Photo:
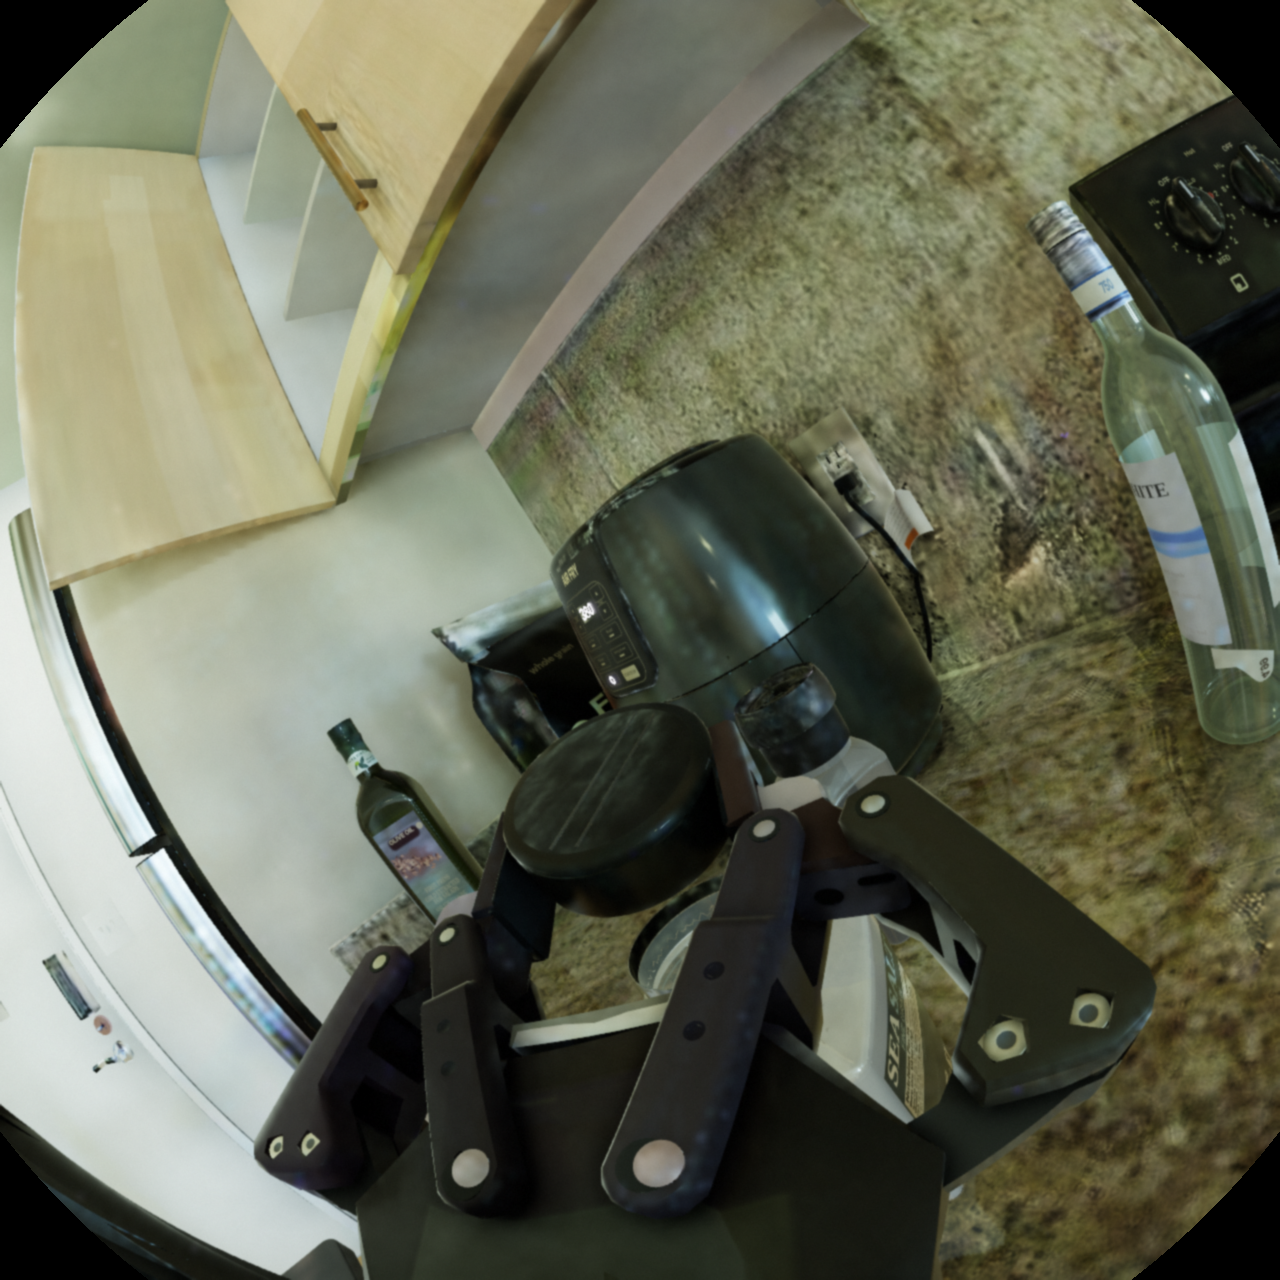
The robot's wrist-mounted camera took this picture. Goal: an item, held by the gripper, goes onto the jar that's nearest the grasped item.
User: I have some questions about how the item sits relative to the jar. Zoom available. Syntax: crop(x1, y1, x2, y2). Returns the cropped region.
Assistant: crop(500, 680, 870, 1050)
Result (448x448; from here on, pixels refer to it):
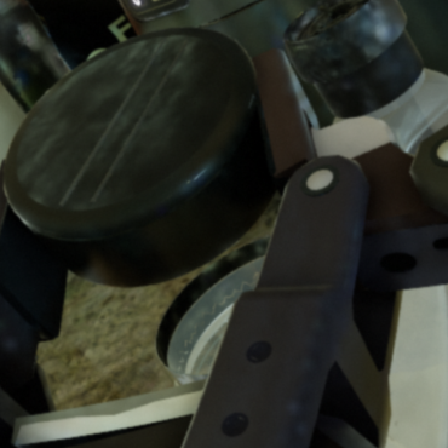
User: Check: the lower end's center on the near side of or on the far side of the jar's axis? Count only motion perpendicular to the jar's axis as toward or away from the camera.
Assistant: near side
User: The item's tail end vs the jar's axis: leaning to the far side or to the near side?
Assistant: near side
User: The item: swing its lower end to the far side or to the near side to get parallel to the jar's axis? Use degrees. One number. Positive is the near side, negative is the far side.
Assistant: +20
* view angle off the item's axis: 50°
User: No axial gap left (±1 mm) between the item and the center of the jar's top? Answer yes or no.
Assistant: no
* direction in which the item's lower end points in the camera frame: [0.43, 0.81, 0.40]
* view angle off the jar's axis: 58°
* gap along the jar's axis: 37 mm
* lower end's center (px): (163, 178)
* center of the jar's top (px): (239, 300)
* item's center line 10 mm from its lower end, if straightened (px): (136, 141)
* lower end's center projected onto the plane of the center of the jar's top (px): (252, 300)
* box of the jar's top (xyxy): [150, 229, 334, 379]
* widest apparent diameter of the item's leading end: 261 px
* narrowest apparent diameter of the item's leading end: 170 px
